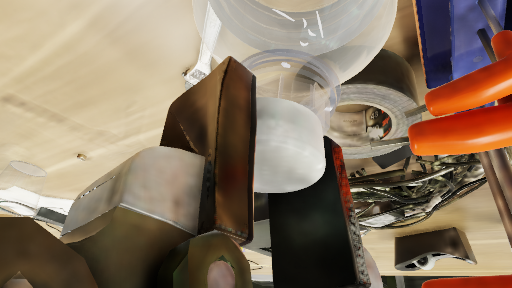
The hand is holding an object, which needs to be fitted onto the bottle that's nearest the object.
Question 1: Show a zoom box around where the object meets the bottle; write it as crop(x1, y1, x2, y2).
crop(130, 0, 370, 240)
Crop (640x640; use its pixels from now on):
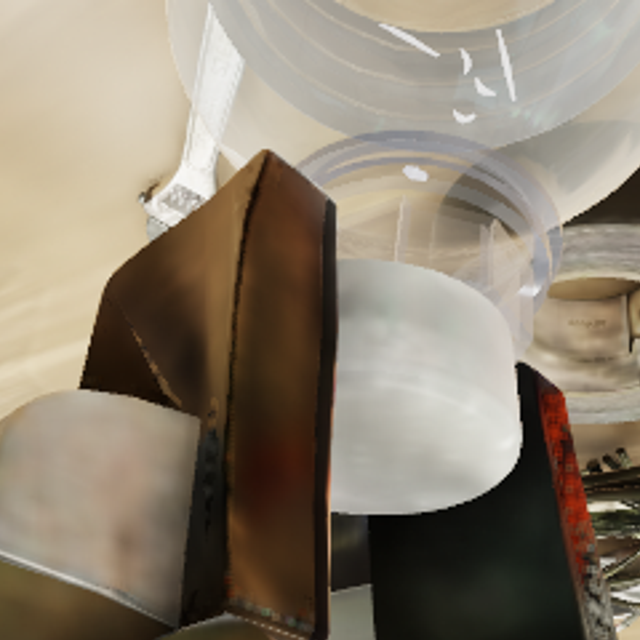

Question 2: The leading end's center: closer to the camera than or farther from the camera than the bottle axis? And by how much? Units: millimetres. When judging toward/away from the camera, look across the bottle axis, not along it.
0 mm

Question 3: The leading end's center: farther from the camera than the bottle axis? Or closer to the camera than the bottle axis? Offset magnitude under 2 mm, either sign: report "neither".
neither
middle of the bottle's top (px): (411, 341)
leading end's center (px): (365, 350)
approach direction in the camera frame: [0.13, -0.84, 0.52]
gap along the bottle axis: 2 mm
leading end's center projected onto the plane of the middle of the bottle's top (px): (367, 335)
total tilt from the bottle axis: 3°
